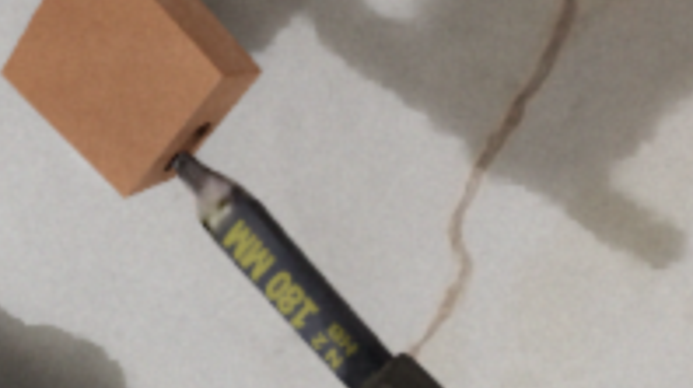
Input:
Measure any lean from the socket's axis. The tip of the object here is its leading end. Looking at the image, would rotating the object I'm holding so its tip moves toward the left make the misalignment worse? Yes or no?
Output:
No
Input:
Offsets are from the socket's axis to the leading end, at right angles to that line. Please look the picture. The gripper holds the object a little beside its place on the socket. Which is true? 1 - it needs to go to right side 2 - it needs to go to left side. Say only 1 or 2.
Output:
1
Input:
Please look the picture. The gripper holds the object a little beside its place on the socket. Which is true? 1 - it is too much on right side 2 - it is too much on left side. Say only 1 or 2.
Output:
2
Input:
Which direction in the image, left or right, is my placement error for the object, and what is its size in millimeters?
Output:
Left, 3.0 mm
